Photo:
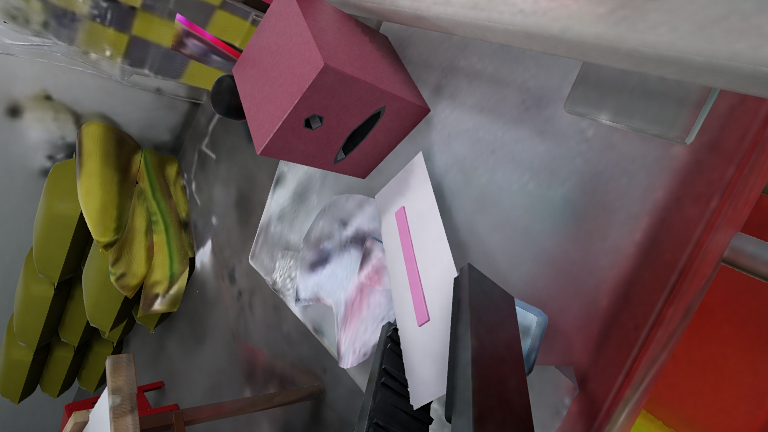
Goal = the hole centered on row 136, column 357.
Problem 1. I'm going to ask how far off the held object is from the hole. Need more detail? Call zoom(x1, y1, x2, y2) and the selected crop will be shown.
zoom(300, 0, 700, 400)
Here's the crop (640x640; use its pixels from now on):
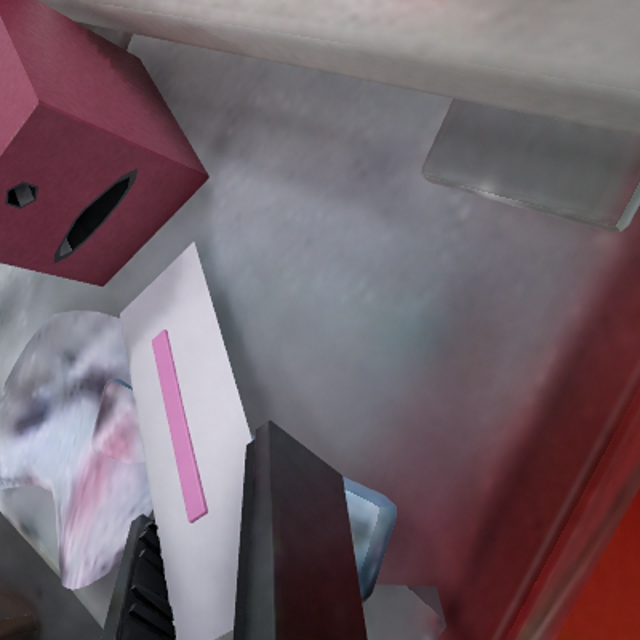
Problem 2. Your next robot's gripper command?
Tilt the held object's rear end 9° to the right and 13° away from the viewer, pivoting on its leading end. Shift the held object 8.1 mm to the left and 9.8 mm toward the viewer. Then guide it straight in.
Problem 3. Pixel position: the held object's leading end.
(155, 279)
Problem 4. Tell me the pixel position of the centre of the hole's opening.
(92, 218)
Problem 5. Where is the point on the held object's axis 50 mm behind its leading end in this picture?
(191, 440)
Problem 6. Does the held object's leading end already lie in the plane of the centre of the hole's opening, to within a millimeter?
no
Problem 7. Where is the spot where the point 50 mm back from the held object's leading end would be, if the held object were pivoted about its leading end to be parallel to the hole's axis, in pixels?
(236, 448)
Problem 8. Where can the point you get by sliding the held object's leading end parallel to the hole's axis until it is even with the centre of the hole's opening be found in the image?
(129, 225)
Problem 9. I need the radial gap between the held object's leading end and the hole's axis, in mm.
12.7 mm
